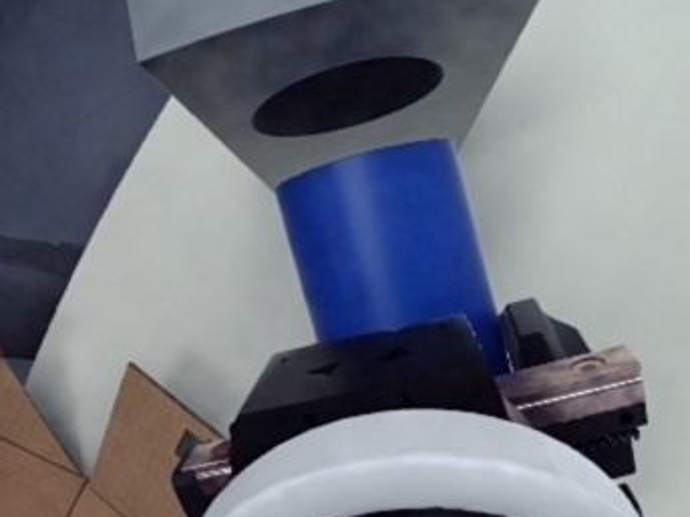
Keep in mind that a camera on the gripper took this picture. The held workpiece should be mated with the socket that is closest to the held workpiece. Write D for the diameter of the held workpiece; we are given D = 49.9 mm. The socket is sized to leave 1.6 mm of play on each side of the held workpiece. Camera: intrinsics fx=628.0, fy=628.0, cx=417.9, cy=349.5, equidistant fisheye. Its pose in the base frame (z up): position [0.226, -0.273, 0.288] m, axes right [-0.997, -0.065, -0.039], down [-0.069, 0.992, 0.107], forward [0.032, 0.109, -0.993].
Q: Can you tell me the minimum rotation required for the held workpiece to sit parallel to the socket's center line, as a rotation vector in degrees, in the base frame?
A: [5, 2, 1]
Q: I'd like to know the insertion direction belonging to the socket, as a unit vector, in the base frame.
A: [0.33, -0.94, 0.00]
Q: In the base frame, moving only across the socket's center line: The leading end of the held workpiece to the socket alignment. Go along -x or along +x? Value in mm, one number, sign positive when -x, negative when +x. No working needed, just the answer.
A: 1.0
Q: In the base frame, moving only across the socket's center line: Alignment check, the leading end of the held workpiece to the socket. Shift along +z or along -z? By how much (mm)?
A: 4.5 mm +z
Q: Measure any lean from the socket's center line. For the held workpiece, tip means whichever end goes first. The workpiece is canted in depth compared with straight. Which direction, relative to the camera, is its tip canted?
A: Toward the camera
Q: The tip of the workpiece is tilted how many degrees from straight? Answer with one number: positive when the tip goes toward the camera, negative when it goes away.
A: +5°
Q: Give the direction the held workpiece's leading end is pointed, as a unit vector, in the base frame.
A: [0.31, -0.95, 0.09]
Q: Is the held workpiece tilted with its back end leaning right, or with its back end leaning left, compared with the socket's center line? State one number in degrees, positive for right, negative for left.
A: -1
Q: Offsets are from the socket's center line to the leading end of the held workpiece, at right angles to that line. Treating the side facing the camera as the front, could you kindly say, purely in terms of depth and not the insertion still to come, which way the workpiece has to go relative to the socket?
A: Toward the front
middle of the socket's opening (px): (348, 100)
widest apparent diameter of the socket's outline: 198 px
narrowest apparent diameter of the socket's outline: 62 px
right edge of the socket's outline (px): (443, 75)
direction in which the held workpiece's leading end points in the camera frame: [-0.25, -0.95, -0.18]
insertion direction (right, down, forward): [-0.27, -0.96, -0.09]
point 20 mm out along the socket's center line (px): (367, 168)
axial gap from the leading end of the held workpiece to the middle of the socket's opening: 17.9 mm
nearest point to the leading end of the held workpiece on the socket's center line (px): (365, 161)
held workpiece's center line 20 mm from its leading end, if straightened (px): (383, 235)
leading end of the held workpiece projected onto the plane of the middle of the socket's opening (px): (347, 106)
